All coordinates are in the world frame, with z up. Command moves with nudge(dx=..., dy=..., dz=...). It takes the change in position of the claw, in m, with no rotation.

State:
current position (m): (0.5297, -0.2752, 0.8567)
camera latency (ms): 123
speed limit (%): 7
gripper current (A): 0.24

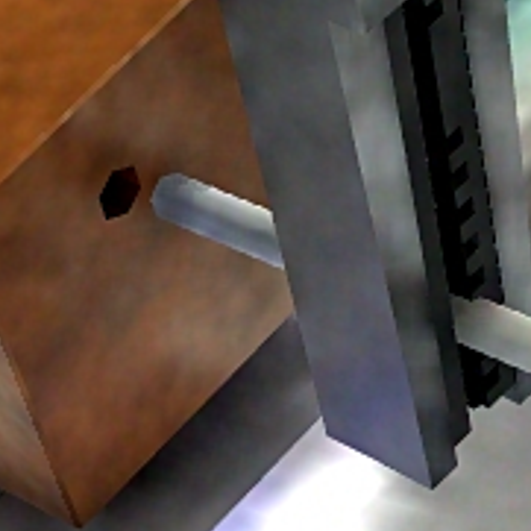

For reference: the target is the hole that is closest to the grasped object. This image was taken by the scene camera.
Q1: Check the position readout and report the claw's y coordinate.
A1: -0.2752 m
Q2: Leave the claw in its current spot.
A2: nudge(dx=0.0000, dy=0.0000, dz=0.0000)
